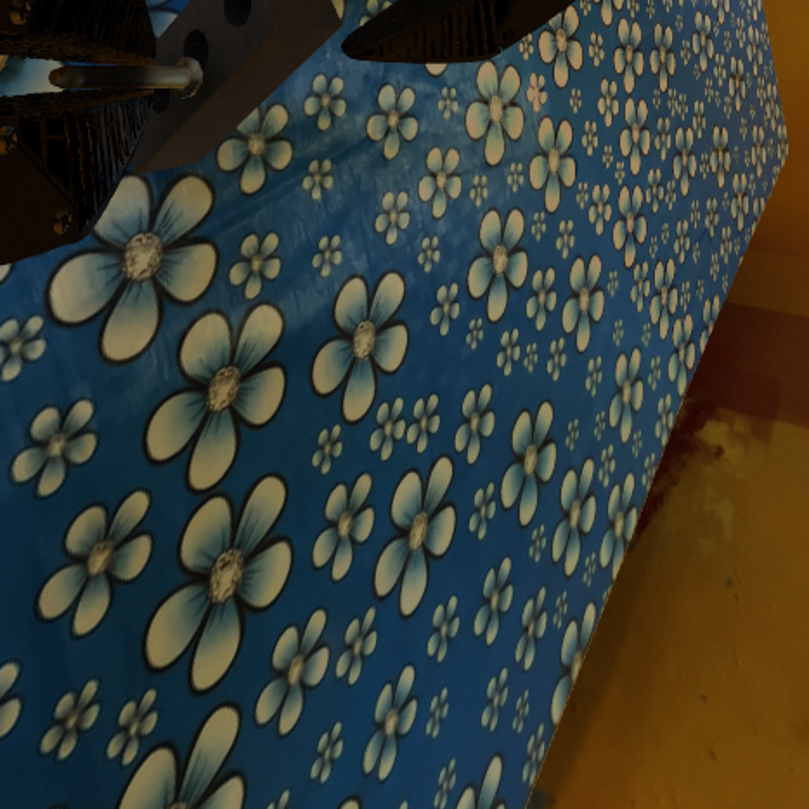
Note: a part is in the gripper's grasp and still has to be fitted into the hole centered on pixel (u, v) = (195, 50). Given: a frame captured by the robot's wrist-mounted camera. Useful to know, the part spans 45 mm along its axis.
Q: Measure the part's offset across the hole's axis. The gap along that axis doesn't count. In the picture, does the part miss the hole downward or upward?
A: It misses downward in the picture.

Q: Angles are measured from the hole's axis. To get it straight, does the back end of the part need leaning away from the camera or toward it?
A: Away from the camera

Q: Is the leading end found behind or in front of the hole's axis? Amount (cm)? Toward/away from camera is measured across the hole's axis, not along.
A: In front, 0.73 cm

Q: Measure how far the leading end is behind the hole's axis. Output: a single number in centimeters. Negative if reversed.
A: -0.73

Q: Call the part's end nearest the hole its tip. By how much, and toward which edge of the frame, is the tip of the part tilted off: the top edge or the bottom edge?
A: 5° toward the bottom edge

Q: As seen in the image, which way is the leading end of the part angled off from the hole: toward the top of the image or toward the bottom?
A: bottom
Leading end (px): (192, 77)
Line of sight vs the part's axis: 43°
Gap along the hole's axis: 0.66 cm
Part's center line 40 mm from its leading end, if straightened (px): (49, 93)
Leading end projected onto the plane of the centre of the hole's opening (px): (211, 74)
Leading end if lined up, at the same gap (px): (176, 52)
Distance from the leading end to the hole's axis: 1.05 cm
